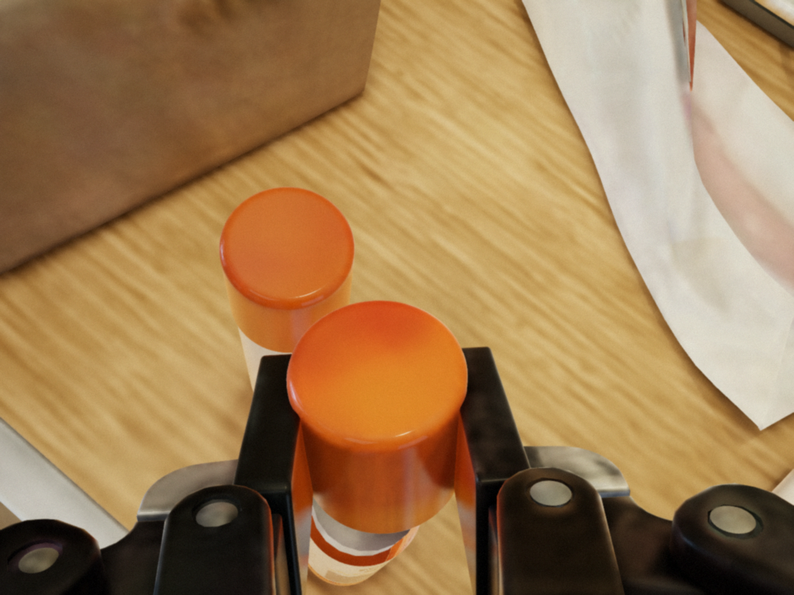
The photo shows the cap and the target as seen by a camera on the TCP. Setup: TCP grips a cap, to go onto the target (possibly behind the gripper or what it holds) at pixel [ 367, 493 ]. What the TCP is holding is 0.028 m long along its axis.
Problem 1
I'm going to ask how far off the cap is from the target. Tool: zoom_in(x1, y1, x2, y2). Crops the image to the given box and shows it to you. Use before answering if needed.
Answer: zoom_in(240, 280, 510, 550)
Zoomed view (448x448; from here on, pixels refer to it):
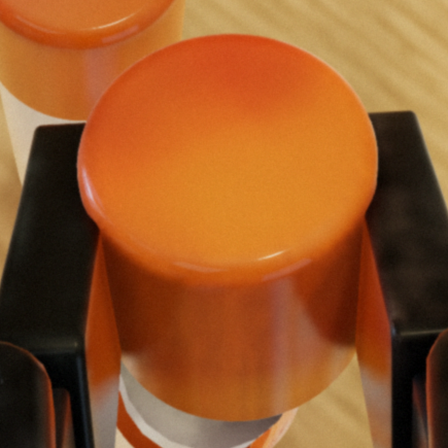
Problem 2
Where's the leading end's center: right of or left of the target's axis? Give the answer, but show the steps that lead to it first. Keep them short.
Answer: Leading end at (237, 298), target at (211, 355)
Gap along the axis ≈ 23.5 mm
Pushed straight on, it lands at (219, 336)
Its miss has a component of 8.1 px right
Scale that way ≈ 8.59 px/mm
Offset = 8.1 / 8.59 = 0.9 mm
Answer: right
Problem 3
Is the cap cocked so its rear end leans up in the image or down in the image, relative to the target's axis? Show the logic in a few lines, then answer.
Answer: Leading end at (237, 298)
20 mm back along its center line: (231, 192)
If it were straight, that would be at (258, 255)
The difference has a component of 66.1 px up in the image
At about 10.99 px/mm, that's 66.1 / 10.99 = 6.0 mm
Its rear end leans asin(6.0 / 20) = 17° that way, so its leading end points down in the image
Answer: up
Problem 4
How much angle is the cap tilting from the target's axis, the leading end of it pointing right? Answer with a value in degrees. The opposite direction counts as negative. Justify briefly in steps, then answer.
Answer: Leading end at (237, 298)
20 mm back along its center line: (231, 192)
If it were straight, that would be at (258, 255)
The difference has a component of 25.3 px left
At about 11.16 px/mm, that's 25.3 / 11.16 = 2.3 mm
Its rear end leans asin(2.3 / 20) = 7° that way, so its leading end points right
Answer: +7
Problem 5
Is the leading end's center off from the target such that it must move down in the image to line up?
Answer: yes
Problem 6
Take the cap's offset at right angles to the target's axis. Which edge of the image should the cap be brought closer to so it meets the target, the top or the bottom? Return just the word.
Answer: bottom
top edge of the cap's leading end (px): (239, 187)
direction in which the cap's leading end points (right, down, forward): [0.01, 0.63, 0.78]
